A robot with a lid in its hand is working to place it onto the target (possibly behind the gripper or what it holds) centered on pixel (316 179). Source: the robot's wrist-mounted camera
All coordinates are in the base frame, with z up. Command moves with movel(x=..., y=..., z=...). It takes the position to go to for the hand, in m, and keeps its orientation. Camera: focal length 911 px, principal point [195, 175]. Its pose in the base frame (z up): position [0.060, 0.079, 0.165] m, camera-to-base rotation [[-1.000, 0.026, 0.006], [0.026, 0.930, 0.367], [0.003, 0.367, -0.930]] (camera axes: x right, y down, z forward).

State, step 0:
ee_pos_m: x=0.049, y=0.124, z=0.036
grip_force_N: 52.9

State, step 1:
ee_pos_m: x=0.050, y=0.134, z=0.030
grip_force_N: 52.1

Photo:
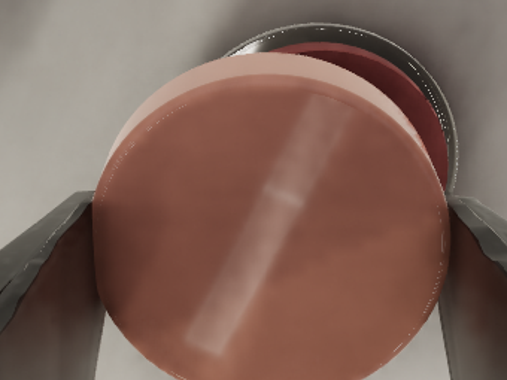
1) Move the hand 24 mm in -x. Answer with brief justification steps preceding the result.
Now at x=0.050, y=0.134, z=0.030
Move by x=-0.024, y=0.000, z=0.000
x: 0.050 - 0.024 = 0.026
y: 0.134 + 0.000 = 0.134
z: 0.030 + 0.000 = 0.030
=> movel(x=0.026, y=0.134, z=0.030)
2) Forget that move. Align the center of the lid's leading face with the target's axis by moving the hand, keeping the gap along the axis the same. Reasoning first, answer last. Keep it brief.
Now at x=0.050, y=0.134, z=0.030
Move by x=-0.011, y=0.000, z=0.000
x: 0.050 - 0.011 = 0.039
y: 0.134 + 0.000 = 0.134
z: 0.030 + 0.000 = 0.030
=> movel(x=0.039, y=0.134, z=0.030)
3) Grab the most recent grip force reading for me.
52.1 N
